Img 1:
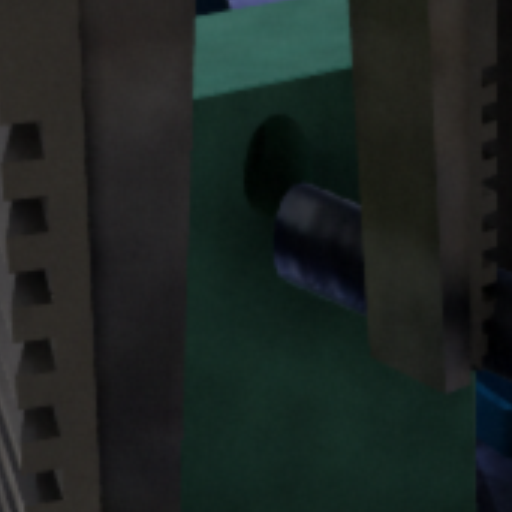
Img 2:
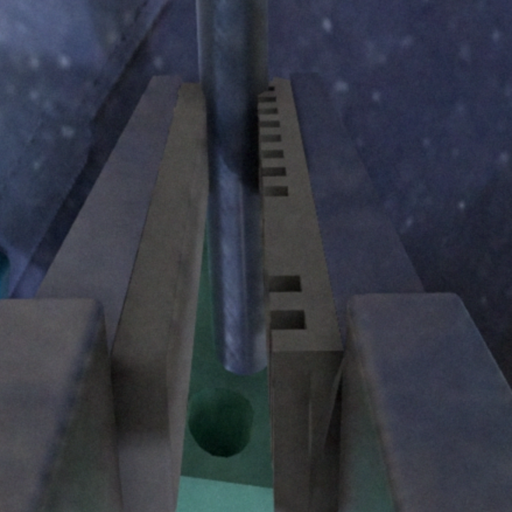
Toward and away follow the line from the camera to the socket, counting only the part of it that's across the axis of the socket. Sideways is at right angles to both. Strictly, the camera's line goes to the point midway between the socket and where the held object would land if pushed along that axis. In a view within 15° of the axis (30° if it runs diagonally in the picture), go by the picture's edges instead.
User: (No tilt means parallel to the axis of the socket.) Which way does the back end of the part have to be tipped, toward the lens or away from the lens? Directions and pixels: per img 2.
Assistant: Away from the lens
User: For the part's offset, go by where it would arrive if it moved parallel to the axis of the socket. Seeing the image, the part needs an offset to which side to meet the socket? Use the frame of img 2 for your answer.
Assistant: The left
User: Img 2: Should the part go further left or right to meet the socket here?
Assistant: left
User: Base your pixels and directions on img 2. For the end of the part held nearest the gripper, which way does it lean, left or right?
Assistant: left
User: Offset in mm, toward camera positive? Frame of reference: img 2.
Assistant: -5.2 mm
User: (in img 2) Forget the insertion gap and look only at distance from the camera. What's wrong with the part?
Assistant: Too far from the camera.
